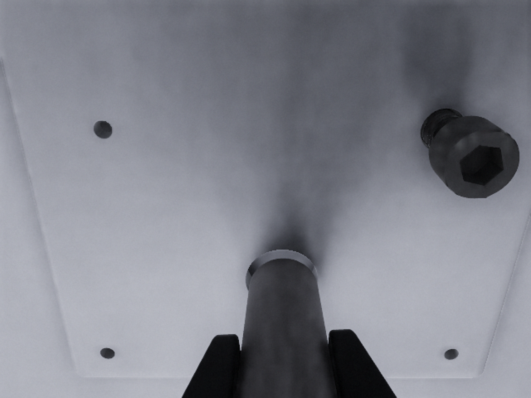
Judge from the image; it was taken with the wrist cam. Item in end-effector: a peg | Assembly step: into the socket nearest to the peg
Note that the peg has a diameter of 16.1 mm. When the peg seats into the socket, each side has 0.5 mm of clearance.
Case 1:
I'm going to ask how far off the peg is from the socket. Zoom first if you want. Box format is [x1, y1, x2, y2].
[180, 178, 400, 398]
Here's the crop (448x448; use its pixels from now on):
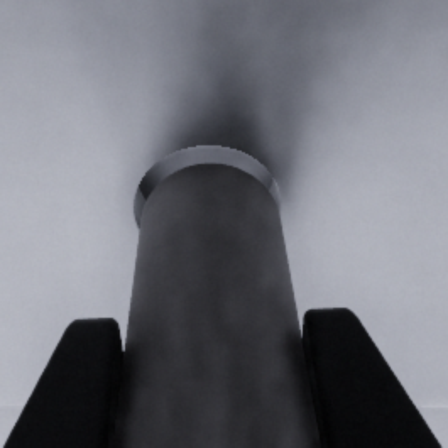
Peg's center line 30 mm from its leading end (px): (214,393)
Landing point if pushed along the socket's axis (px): (209,208)
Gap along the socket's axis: 3.3 mm
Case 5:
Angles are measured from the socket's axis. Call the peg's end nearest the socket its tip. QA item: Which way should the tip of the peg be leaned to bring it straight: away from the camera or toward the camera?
The tip should be leaned 10° toward the camera.
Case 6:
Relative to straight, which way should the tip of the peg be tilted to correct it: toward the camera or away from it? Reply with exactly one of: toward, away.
toward
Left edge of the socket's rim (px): (134,212)
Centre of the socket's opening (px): (207,208)
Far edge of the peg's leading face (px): (214,287)
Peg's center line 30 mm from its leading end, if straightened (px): (224,440)
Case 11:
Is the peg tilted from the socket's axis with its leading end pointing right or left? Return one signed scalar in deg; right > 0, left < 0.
1
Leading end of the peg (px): (210,225)
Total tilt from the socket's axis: 10°
